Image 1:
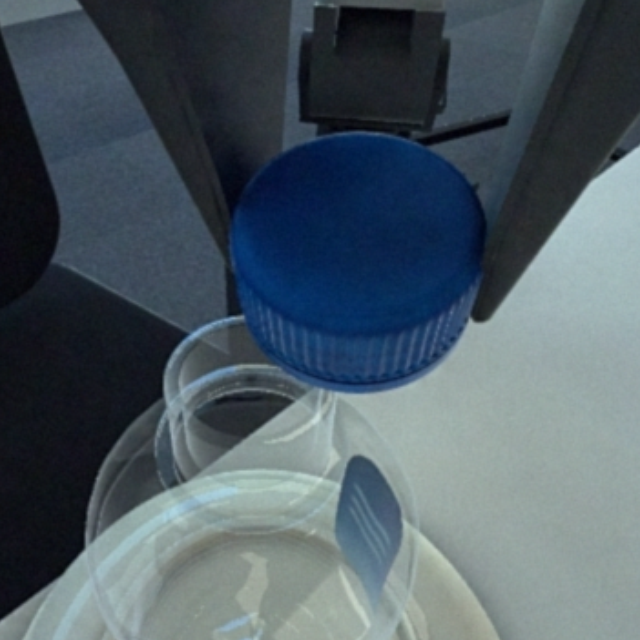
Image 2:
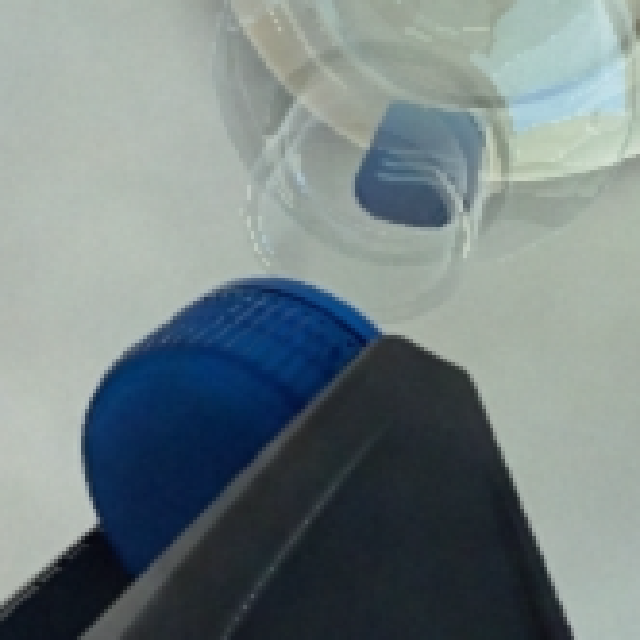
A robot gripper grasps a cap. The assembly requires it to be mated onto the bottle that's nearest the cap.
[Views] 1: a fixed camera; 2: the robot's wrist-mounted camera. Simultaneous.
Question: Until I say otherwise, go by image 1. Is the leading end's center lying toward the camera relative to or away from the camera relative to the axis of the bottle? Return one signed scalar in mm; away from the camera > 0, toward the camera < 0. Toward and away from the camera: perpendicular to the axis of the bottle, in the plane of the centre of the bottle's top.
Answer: 5
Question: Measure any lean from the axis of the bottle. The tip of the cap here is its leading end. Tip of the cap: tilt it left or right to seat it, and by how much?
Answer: Left by 5°
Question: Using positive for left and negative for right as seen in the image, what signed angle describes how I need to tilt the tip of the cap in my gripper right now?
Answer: 5°
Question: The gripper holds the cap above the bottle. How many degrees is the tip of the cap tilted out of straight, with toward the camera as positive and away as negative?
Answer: -16°
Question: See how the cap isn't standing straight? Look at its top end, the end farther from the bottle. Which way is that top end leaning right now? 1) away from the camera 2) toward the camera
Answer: 2
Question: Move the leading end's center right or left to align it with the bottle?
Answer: Left
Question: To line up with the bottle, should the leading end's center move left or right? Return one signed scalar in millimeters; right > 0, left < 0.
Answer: -14
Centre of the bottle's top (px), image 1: [251, 374]
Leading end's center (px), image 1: [352, 289]
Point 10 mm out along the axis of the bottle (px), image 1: [250, 328]
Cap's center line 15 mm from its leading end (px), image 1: [355, 222]
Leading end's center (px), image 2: [293, 416]
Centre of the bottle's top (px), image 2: [353, 231]
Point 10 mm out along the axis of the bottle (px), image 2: [330, 285]
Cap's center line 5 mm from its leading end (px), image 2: [269, 442]
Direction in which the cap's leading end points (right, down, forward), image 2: [0.48, -0.24, 0.85]
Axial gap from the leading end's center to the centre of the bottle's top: 14 mm
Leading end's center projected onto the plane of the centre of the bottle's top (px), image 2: [328, 328]
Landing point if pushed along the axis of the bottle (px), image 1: [343, 358]
